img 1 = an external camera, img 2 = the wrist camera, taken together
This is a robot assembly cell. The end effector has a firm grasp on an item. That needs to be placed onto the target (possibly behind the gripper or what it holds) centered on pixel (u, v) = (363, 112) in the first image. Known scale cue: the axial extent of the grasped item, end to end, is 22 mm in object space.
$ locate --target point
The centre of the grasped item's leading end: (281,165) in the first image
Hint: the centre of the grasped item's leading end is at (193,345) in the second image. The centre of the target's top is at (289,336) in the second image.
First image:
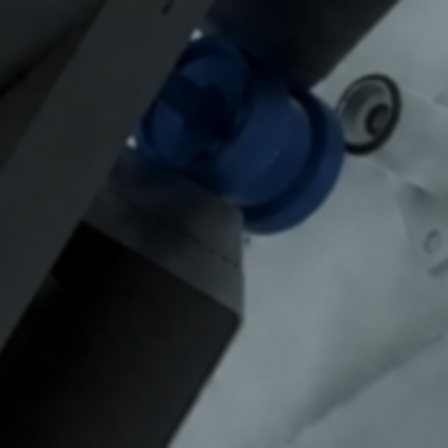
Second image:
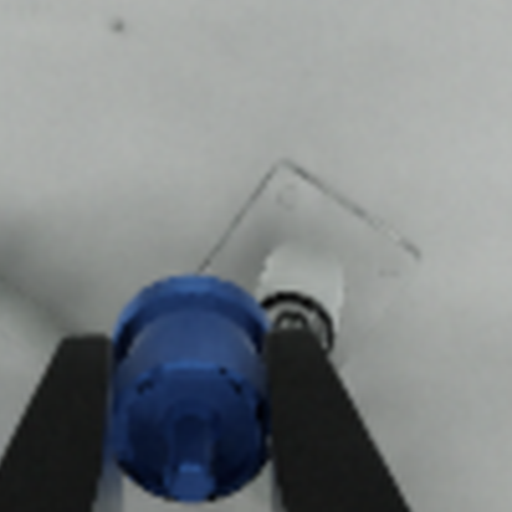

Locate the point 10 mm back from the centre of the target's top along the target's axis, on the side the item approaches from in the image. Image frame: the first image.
(295,78)

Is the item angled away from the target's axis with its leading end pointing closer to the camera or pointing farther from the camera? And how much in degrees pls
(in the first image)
6.8 degrees farther

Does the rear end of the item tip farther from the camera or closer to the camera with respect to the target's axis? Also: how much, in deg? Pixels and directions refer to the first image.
6.8 degrees closer

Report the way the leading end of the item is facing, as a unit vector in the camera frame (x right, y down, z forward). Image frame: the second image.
[-0.09, -0.47, 0.88]

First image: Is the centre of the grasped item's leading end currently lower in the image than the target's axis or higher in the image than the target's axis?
Lower

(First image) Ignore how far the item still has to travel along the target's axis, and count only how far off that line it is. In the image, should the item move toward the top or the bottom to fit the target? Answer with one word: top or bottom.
top

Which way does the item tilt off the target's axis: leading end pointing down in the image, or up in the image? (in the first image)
Down

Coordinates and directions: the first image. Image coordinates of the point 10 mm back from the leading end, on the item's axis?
(223,123)

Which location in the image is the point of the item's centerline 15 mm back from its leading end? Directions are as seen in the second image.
(191,435)

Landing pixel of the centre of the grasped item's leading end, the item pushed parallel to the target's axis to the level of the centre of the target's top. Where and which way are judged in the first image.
(320,182)

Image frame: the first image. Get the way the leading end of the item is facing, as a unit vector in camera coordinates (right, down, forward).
[0.51, 0.38, 0.77]

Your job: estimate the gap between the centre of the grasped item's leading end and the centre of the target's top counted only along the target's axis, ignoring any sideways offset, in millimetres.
5.6

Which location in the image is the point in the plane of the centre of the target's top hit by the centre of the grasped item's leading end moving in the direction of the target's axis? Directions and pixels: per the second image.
(202,322)

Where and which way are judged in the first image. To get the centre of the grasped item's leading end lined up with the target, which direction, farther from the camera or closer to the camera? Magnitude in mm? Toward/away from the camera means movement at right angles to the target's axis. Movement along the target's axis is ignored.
1.3 mm closer

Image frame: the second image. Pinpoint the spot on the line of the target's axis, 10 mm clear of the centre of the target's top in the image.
(278,379)

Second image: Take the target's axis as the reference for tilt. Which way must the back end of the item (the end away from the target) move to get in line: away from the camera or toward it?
Toward it

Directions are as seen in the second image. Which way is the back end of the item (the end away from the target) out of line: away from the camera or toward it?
Away from the camera
